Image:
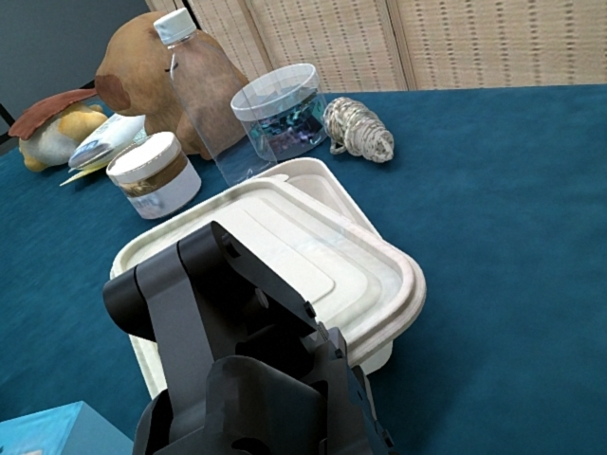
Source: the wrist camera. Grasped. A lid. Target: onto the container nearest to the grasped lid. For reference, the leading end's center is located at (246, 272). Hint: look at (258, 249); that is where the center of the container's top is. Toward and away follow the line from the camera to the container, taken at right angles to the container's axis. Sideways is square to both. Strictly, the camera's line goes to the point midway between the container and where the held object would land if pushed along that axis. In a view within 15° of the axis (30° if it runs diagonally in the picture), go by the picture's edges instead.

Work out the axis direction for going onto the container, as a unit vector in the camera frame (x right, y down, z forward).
[0.37, 0.74, 0.56]

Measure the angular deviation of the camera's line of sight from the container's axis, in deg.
56.0

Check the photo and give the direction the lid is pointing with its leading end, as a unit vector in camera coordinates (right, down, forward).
[0.27, 0.80, 0.54]

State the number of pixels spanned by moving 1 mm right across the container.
1.6

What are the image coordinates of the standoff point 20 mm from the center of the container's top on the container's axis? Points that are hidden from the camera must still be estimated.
(243, 225)

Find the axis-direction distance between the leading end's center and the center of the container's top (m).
0.010

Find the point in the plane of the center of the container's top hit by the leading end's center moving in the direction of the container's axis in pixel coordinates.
(254, 283)

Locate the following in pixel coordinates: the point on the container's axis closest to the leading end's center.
(251, 238)

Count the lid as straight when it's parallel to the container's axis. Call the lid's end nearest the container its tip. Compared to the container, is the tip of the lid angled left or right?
Left.

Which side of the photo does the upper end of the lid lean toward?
The right.

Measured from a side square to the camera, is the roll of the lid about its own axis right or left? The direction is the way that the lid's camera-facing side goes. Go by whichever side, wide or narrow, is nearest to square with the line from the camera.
right

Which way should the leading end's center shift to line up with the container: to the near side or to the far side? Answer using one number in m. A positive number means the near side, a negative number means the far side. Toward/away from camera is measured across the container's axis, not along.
-0.027

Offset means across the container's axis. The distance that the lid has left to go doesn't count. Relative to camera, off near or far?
Near

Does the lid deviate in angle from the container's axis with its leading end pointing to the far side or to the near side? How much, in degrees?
0.5° to the near side

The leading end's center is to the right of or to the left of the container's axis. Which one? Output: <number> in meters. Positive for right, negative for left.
-0.012

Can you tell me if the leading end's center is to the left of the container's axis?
yes

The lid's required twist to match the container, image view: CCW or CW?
CW

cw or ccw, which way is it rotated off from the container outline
ccw
